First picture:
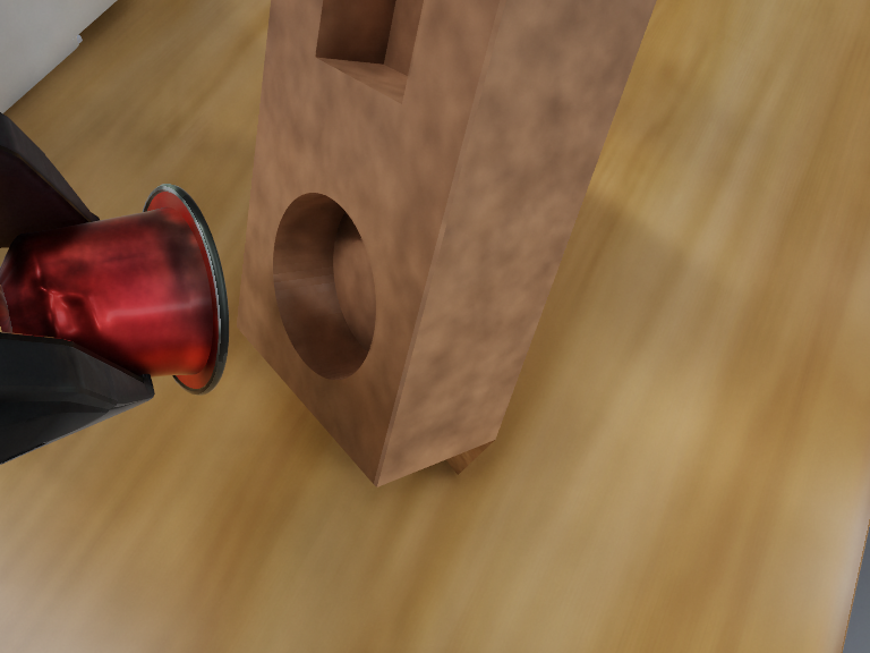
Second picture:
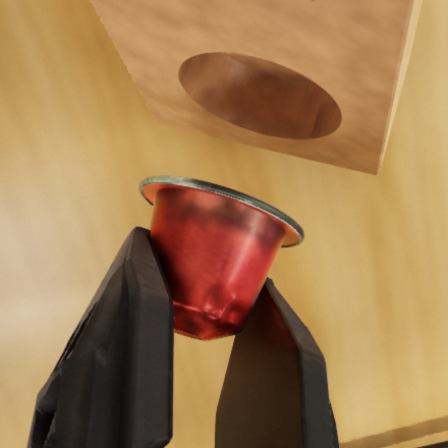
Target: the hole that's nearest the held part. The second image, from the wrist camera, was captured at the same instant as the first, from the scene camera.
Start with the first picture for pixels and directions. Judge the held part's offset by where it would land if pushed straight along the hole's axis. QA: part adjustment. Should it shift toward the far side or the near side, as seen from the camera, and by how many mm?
Far side, 2.7 mm
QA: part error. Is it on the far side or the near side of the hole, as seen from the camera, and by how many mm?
Near side, 2.7 mm
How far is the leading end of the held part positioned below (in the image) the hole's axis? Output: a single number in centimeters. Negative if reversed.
-0.31
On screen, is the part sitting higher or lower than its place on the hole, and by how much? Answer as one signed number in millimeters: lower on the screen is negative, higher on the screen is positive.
+3.1 mm
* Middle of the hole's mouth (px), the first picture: (319,288)
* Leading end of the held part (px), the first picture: (184,291)
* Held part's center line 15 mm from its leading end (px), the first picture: (93,303)
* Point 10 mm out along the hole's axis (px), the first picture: (276,295)
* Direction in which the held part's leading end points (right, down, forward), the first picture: [0.75, -0.17, 0.64]
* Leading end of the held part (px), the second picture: (222,210)
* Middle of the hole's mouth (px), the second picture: (259,100)
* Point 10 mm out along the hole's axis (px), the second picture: (247,139)
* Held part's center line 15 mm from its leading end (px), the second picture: (201,276)
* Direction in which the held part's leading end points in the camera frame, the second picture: [0.29, -0.93, 0.22]
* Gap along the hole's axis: 2.87 cm
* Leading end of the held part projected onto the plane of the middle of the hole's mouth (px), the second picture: (260,92)
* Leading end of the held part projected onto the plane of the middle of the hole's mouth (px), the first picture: (323,272)
